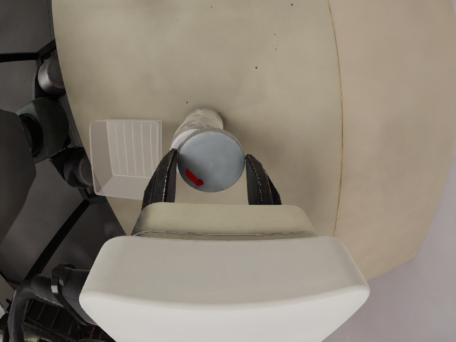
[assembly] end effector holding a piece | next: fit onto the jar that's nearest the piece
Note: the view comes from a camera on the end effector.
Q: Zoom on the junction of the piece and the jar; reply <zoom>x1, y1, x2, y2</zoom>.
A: <zoom>150, 100, 290, 240</zoom>
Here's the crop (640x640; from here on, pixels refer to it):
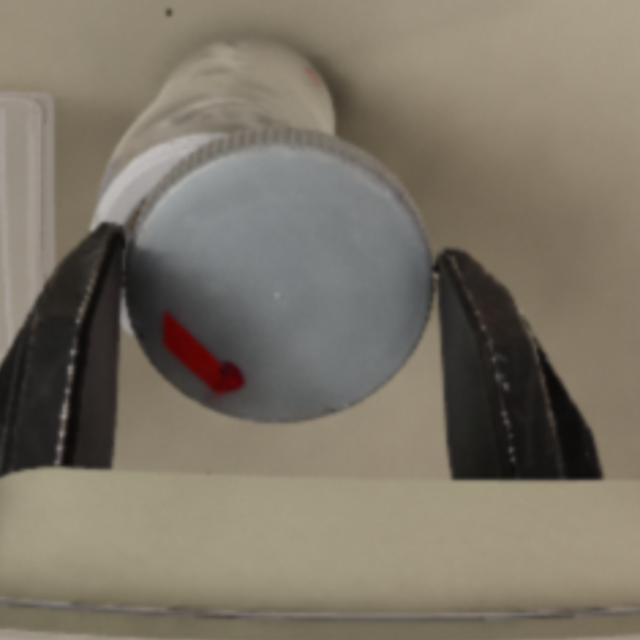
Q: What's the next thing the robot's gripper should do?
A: Shift the piece 12 mm to the left and 5 mm further from the camera. Then push it straight on.
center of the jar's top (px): (210, 261)
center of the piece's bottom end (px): (279, 272)
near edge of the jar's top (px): (227, 145)
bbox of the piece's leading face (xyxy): [128, 126, 429, 401]
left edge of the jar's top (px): (91, 243)
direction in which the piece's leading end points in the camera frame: [-0.07, -0.45, 0.89]
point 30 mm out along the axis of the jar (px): (192, 334)
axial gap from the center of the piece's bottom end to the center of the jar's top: 13 mm
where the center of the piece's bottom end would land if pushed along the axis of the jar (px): (280, 244)
